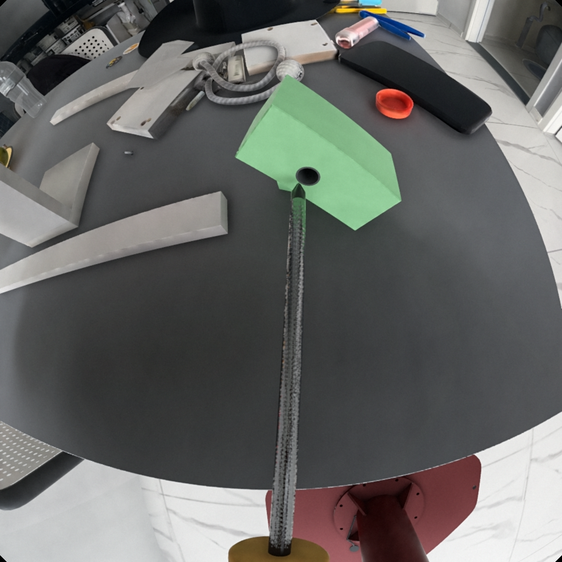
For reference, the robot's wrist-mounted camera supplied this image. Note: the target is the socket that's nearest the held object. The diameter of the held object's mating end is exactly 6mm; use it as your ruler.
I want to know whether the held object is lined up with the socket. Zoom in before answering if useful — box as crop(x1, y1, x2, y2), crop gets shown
crop(260, 130, 360, 230)
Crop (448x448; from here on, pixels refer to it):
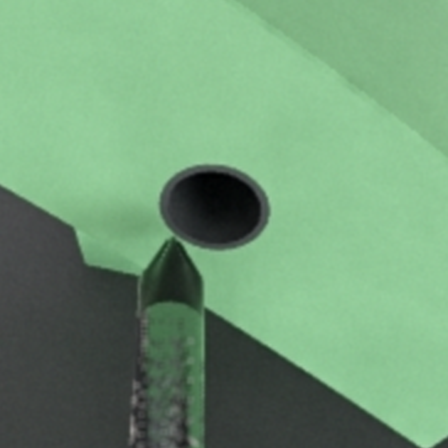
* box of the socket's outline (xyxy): [167, 170, 261, 244]
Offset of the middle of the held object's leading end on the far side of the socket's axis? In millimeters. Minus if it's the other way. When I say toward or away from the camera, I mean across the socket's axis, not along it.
2.8
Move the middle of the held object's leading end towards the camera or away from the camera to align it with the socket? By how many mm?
2.8 mm towards
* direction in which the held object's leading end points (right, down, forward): [0.06, -0.86, 0.50]
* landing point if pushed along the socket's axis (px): (176, 224)
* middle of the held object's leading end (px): (173, 241)
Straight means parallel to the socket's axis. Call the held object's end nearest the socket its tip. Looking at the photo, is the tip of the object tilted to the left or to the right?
To the left.
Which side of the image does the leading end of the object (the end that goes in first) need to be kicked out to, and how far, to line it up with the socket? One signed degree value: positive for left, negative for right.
-5°
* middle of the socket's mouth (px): (214, 208)
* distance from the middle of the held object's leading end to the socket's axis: 4.4 mm
